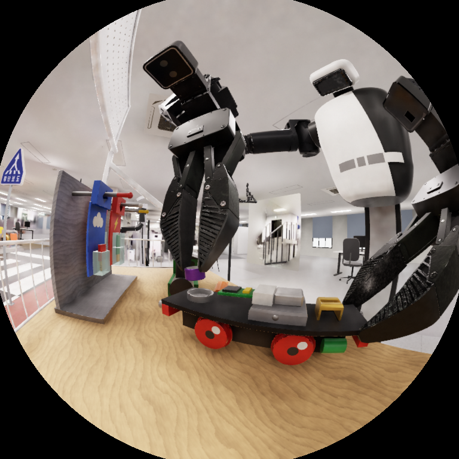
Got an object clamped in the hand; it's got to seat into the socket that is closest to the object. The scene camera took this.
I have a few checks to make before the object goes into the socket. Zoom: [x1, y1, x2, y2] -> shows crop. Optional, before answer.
[150, 240, 250, 340]
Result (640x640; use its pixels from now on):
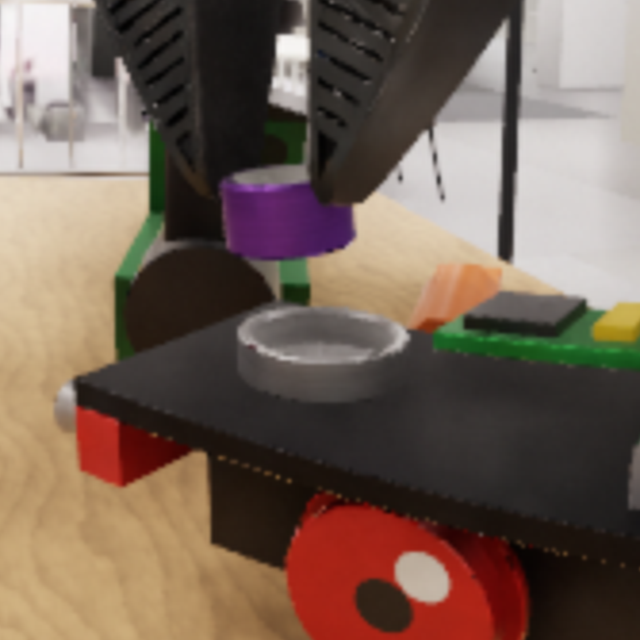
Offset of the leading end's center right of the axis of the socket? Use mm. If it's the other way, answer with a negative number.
-4
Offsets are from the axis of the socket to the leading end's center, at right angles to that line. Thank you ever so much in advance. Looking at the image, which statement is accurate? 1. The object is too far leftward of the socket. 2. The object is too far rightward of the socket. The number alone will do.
1
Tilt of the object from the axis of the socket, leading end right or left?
Right
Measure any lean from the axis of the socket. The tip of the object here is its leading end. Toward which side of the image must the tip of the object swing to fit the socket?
Left
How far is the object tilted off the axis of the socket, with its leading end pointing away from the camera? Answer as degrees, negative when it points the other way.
-1.3
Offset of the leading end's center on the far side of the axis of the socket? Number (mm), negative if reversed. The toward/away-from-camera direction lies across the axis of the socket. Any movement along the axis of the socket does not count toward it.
5
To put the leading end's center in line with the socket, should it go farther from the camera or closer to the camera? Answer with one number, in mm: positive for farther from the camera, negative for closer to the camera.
-5
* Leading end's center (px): (292, 245)
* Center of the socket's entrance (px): (323, 332)
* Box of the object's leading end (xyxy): [227, 230, 356, 261]
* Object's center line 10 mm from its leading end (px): (284, 174)
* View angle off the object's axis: 76.9°
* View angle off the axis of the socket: 70.8°
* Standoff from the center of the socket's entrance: 11 mm
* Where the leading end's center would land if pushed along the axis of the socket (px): (291, 318)
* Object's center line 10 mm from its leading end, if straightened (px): (293, 174)
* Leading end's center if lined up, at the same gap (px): (324, 256)
